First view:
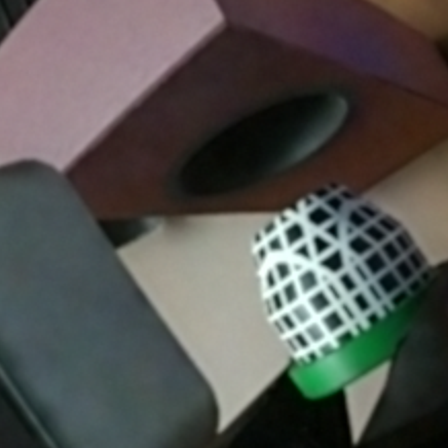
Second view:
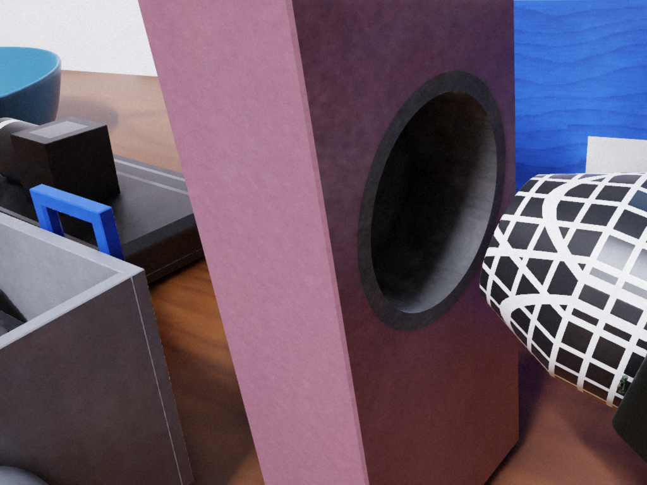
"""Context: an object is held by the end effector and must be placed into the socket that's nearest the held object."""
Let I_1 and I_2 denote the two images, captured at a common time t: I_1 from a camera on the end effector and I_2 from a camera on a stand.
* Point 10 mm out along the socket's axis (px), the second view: (484, 216)
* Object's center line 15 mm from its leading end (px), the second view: (590, 271)
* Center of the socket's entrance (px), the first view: (263, 148)
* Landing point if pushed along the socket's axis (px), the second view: (436, 217)
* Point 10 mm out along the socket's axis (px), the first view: (281, 183)
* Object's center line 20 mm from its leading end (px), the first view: (342, 281)
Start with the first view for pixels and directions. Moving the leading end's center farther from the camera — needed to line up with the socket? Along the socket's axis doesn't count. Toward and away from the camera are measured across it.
No
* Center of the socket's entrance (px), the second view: (440, 205)
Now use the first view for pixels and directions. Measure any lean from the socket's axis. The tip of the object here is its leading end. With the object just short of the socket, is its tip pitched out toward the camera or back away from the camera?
Out toward the camera
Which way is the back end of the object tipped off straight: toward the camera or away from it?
The back end is tipped away from the camera.
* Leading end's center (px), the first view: (293, 211)
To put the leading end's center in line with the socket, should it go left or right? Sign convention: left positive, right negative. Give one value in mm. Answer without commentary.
0
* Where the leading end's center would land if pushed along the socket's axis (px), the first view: (263, 152)
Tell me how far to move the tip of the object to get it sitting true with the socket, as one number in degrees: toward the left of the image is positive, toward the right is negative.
-8°
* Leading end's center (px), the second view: (512, 237)
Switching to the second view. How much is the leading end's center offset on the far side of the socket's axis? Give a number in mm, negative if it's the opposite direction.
0
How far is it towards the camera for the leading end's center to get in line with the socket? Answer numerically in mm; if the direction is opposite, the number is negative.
0
